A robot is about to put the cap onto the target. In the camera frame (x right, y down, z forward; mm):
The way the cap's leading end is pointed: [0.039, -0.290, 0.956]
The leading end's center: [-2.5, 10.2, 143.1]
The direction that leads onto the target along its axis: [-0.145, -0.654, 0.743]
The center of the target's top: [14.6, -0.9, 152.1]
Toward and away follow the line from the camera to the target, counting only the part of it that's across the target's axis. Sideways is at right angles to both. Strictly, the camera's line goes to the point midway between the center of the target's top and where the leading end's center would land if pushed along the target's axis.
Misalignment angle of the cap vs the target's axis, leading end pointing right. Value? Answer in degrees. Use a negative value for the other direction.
5
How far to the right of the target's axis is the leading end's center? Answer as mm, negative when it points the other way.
-19
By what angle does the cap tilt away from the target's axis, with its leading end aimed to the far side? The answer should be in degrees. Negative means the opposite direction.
26
